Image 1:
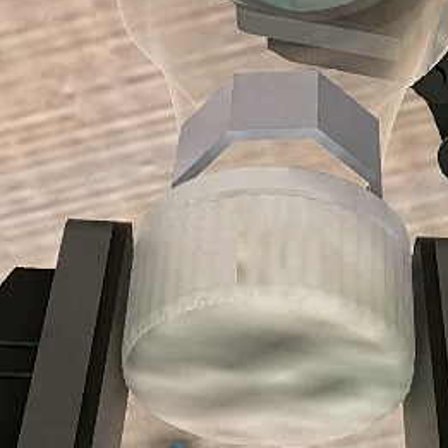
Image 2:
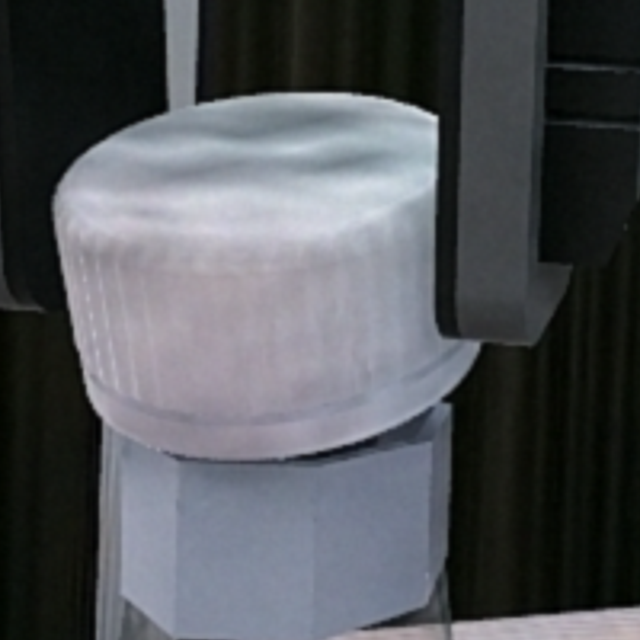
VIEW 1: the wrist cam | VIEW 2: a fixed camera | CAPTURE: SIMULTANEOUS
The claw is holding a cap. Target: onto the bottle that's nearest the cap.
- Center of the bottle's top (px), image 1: (278, 219)
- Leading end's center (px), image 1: (272, 250)
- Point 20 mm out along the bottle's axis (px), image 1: (273, 328)
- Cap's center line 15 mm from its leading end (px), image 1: (268, 366)
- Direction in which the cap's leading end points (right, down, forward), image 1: [0.02, -0.75, 0.66]
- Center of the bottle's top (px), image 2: (296, 416)
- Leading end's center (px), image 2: (292, 342)
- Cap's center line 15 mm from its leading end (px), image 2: (275, 177)
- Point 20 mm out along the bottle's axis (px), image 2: (304, 176)
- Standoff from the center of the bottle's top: 6 mm
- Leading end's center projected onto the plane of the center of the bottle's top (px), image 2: (290, 415)
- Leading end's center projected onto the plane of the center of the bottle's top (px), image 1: (274, 219)

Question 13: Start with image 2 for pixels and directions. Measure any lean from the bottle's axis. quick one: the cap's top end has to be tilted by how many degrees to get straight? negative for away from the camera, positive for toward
-18°

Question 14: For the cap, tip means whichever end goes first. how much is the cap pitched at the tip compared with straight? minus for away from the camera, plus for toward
-18°

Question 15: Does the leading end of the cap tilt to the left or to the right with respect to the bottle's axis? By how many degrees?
Right, 6°

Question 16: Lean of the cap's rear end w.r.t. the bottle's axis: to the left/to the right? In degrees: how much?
Left, 6°

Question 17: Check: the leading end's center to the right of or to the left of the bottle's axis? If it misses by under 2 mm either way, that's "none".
none
